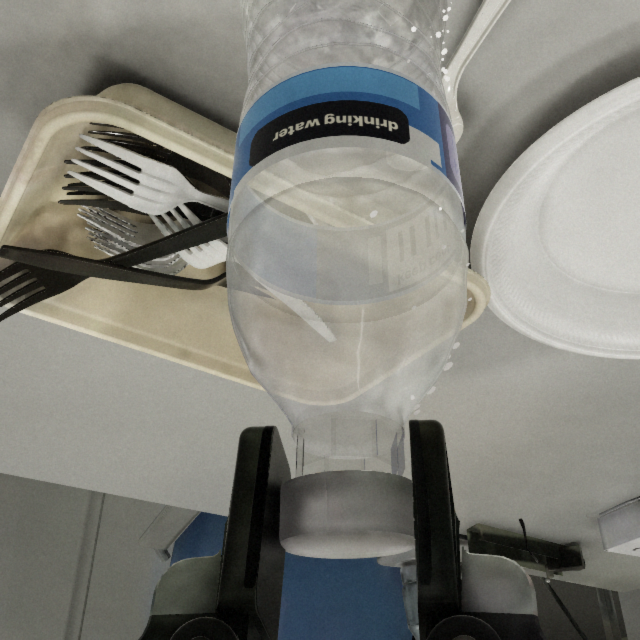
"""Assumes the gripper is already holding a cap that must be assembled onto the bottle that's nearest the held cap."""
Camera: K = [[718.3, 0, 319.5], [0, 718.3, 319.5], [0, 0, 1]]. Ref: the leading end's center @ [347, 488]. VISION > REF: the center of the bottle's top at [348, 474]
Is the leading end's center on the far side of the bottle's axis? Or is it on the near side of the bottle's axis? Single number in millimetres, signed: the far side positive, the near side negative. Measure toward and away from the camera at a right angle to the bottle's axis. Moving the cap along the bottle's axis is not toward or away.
-0.2
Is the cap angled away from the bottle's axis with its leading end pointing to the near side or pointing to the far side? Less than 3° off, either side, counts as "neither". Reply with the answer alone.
near side
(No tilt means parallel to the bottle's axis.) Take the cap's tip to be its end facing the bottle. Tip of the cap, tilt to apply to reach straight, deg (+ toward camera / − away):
-6°
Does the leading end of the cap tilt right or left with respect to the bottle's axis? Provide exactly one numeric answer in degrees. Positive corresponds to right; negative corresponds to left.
-1
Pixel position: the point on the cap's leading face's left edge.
[277, 489]
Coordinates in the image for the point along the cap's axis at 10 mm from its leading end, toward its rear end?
[348, 536]
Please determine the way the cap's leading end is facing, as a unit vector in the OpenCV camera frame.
[-0.01, -0.88, 0.47]
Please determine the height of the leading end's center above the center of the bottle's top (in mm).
3.0
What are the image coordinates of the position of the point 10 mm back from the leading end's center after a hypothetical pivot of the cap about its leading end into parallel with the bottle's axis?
[347, 535]
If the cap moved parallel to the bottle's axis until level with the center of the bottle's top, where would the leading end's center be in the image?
[347, 474]
